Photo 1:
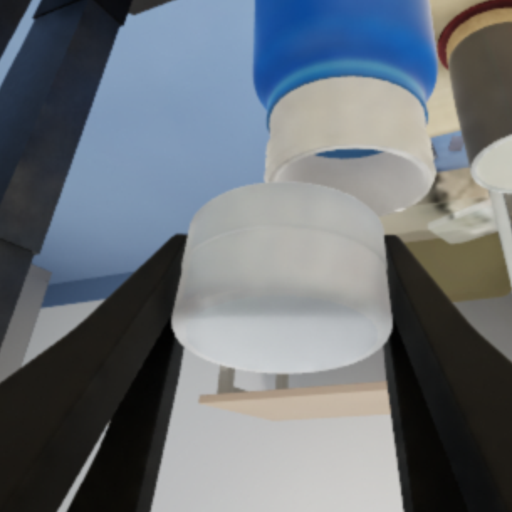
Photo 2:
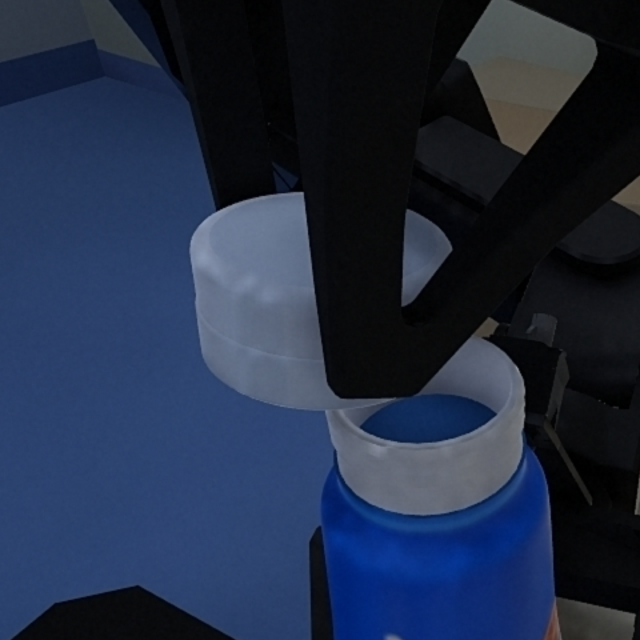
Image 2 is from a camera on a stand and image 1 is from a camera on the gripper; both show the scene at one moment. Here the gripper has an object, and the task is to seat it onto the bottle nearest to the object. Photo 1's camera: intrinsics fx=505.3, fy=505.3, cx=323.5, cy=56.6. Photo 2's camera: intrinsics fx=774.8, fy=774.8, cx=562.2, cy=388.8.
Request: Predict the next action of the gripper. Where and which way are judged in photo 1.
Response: Tilt the object's back end 8.2 degrees away from the camera, pivoting on its leading end. Move the object 13.1 mm right and 11.0 mm toward the camera. Then push it straight on.
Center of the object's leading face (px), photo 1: (287, 237)
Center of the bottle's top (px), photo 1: (350, 186)
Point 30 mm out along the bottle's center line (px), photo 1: (358, 353)
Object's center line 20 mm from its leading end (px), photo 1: (282, 337)
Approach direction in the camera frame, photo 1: [-0.01, -0.76, 0.66]
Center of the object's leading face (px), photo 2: (329, 342)
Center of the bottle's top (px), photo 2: (425, 384)
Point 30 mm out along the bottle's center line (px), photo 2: (411, 232)
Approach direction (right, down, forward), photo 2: [-0.04, 0.77, 0.64]
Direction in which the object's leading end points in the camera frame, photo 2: [-0.15, 0.82, 0.56]
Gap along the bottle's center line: 6.0 mm
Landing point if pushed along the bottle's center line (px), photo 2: (335, 369)
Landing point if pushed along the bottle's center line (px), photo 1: (288, 210)
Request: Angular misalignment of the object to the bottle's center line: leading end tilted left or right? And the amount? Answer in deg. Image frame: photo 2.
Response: Left, 7.5 degrees
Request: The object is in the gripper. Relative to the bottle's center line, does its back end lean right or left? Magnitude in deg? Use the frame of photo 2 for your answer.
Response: Right, 7.5 degrees
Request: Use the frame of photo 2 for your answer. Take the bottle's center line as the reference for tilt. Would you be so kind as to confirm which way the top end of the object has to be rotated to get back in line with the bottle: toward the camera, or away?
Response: Toward
